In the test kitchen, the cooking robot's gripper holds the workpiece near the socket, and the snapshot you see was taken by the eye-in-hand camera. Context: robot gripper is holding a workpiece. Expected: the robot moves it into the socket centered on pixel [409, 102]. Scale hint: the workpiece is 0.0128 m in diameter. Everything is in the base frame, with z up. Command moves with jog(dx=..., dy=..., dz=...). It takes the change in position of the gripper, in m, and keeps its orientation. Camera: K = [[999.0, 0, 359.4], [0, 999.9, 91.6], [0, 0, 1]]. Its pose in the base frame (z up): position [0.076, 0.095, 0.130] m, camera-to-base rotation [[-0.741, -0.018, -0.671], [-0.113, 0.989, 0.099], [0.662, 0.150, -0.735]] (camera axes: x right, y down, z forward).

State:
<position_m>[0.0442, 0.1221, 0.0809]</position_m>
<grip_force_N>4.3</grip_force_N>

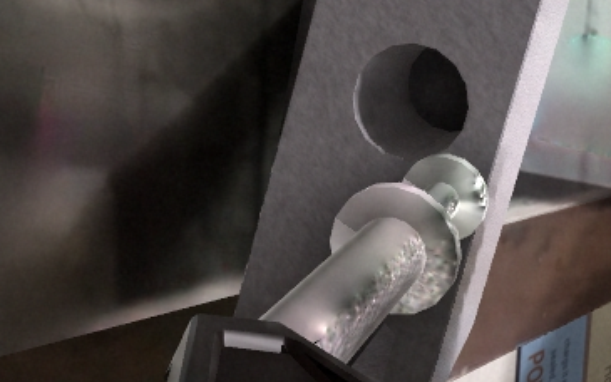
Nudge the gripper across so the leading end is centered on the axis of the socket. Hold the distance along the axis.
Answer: jog(dx=0.0035, dy=-0.0095, dz=-0.0053)
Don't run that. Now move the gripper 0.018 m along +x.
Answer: jog(dx=0.0180, dy=0.0000, dz=0.0000)
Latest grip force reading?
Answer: 4.3 N
